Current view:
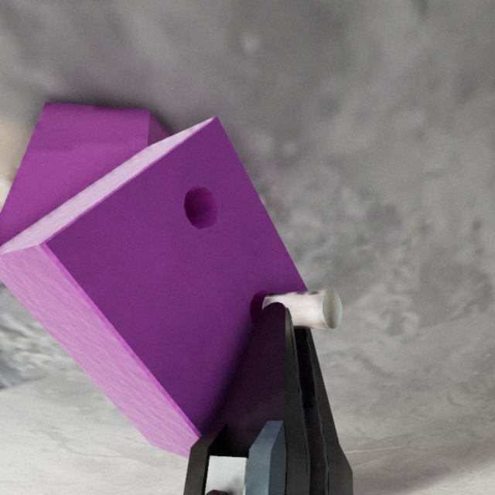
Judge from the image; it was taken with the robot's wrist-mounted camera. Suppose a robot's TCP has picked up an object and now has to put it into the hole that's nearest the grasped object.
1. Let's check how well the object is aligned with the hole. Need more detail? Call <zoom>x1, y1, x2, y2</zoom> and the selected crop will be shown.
<zoom>220, 230, 350, 360</zoom>
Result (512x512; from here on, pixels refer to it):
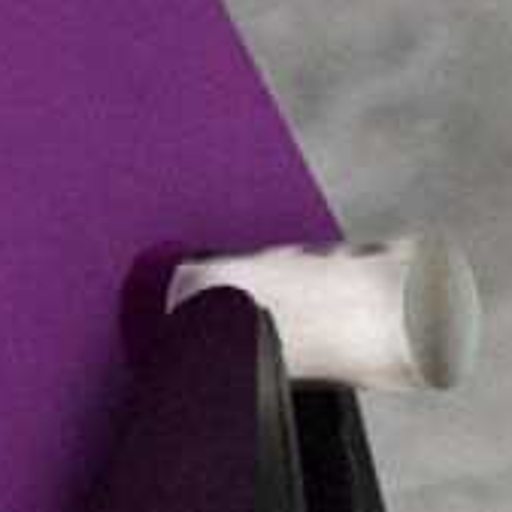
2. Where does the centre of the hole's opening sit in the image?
(168, 317)
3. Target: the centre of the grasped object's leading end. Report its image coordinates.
(209, 317)
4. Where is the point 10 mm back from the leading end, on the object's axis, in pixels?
(334, 315)
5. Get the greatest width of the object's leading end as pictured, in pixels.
137
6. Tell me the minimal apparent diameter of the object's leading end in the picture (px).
83
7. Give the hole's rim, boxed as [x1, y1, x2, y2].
[118, 240, 215, 396]
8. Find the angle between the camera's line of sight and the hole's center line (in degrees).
51
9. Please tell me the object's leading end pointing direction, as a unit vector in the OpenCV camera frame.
[-0.74, 0.12, 0.66]
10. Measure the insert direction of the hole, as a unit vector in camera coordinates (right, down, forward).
[-0.75, 0.10, 0.65]
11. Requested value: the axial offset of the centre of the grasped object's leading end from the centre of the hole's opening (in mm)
1.6
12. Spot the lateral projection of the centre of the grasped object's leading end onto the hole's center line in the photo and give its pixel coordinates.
(187, 317)
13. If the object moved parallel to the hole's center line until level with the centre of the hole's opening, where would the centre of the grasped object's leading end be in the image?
(191, 317)
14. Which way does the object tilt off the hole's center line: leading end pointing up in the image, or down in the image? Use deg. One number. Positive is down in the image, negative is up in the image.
1
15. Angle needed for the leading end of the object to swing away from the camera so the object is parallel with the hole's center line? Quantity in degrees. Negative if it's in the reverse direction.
-1
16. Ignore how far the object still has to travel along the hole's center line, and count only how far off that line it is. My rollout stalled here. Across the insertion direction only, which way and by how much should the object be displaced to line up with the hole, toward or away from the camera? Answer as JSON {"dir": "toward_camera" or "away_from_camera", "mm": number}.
{"dir": "toward_camera", "mm": 2.4}
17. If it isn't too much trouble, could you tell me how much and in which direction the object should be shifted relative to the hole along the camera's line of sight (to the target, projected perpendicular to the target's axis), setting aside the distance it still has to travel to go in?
2.4 mm toward the camera
